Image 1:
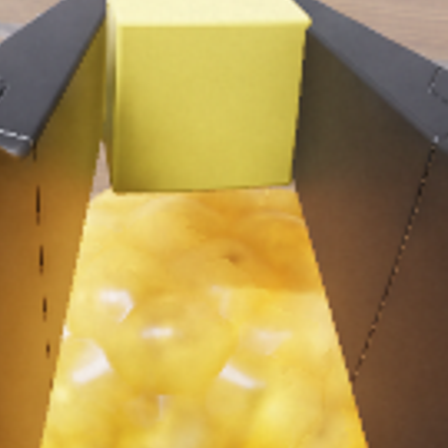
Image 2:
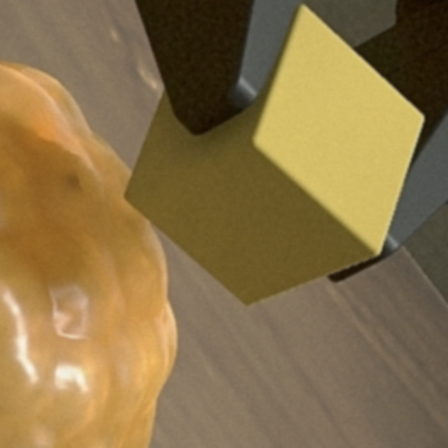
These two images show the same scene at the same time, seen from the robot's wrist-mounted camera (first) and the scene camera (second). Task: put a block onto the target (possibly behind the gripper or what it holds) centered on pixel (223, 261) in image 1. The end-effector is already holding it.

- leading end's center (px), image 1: [187, 149]
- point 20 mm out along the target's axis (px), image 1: [237, 163]
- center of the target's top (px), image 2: [83, 186]
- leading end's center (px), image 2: [209, 185]
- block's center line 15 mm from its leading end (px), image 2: [289, 150]
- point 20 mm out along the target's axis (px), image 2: [189, 128]
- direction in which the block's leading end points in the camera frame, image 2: [-0.62, 0.27, 0.74]
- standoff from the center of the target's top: 19.2 mm
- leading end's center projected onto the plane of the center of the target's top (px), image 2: [106, 239]
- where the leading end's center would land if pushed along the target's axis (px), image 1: [179, 242]
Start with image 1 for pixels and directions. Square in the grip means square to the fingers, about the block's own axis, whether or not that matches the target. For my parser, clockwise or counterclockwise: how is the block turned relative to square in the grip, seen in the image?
counterclockwise
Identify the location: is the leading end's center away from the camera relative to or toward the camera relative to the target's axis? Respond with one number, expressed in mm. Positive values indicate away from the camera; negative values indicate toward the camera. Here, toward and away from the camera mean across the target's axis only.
3.2
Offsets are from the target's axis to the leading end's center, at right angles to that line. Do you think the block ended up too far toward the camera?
No
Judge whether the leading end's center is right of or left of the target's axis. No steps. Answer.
left
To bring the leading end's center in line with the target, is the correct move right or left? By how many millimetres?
right, 7.3 mm
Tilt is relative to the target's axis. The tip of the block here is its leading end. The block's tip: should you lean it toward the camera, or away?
away
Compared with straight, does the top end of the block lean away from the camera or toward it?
away
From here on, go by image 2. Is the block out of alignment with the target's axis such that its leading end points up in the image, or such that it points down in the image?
up
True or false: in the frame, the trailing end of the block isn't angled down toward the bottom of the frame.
False
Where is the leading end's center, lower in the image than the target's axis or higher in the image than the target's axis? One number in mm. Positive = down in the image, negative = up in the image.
7.9
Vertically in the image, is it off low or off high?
Low
